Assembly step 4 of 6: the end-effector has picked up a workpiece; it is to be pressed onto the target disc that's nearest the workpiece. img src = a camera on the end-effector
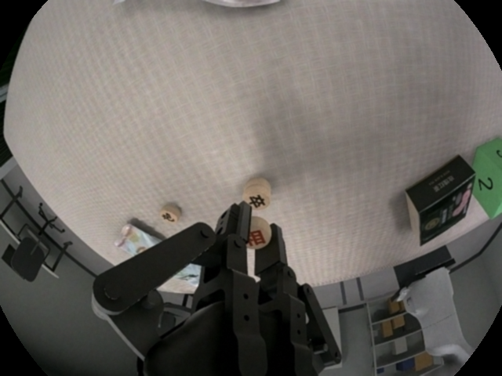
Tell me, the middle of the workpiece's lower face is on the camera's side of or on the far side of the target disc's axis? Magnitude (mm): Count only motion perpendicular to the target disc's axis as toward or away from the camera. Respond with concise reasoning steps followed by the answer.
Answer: Leading end at (253, 228), target disc at (256, 201)
Gap along the axis ≈ 31.6 mm
Pushed straight on, it lands at (256, 197)
Its miss has a component of 3.8 px towards the camera
Scale that way ≈ 0.86 px/mm
Offset = 3.8 / 0.86 = 4.4 mm
So: 4.4 mm to the camera's side

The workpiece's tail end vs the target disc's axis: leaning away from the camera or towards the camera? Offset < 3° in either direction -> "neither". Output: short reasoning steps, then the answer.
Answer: If it were straight, the workpiece would be seen about 52° from end-on
It's seen about 42° from end-on
Its tail end leans 52 - 42 = 10° towards the camera, so its leading end points away from the camera
So: Towards

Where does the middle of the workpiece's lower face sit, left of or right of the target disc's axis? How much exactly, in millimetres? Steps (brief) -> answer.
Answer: Leading end at (253, 228), target disc at (256, 201)
Gap along the axis ≈ 31.6 mm
Pushed straight on, it lands at (256, 197)
Its miss has a component of 0.6 px left
Scale that way ≈ 1.2 px/mm
Offset = 0.6 / 1.2 = 0.5 mm
So: 0.5 mm left

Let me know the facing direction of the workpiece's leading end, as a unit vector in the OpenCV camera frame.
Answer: [0.05, -0.49, 0.87]
